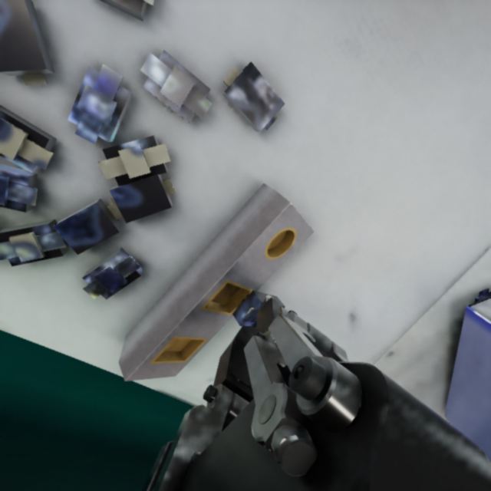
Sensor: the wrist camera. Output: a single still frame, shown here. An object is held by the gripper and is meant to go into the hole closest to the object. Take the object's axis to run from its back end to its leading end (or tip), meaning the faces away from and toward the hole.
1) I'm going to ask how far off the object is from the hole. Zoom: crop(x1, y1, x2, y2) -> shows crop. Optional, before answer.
crop(160, 240, 300, 380)
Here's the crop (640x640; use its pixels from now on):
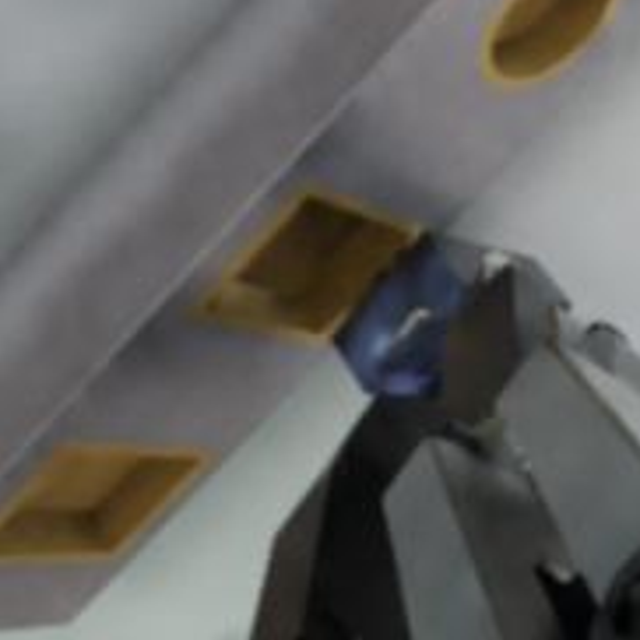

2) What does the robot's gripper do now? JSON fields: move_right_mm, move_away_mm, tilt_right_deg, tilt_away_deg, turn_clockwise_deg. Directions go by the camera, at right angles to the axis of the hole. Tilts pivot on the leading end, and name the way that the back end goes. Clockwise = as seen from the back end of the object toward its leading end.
{"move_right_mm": -10.7, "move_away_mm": -4.8, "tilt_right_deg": 2, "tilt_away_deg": 3, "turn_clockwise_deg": 7}

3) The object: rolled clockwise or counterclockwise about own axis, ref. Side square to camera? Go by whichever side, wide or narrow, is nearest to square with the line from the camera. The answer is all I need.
counterclockwise

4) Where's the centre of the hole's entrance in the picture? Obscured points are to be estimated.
(315, 270)

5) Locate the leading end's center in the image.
(437, 296)

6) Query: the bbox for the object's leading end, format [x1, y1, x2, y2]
[330, 229, 535, 354]

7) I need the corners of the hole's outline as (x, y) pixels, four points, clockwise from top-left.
(309, 196), (414, 235), (320, 334), (203, 309)

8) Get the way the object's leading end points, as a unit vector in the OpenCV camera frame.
[-0.50, -0.60, 0.63]

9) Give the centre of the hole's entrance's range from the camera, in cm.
17.1 cm

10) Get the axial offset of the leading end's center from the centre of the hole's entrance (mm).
11.6 mm

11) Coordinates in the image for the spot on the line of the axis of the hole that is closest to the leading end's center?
(362, 335)

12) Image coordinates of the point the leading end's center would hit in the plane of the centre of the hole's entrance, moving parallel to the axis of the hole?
(389, 234)
